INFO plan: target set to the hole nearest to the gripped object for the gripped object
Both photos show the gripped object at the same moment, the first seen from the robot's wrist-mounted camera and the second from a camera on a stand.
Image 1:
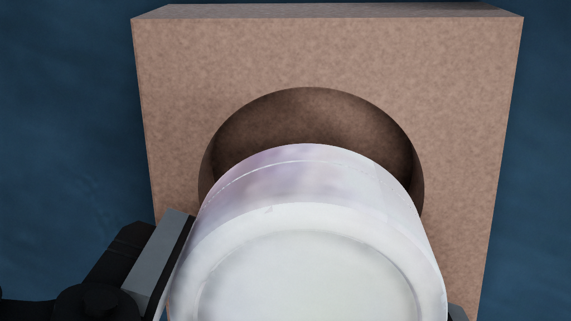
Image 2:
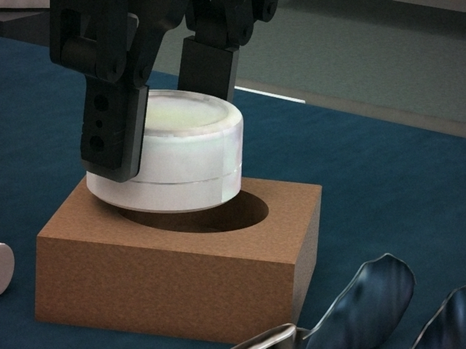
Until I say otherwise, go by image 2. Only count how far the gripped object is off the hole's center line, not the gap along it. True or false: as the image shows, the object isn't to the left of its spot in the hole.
False
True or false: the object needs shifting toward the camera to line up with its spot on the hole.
True
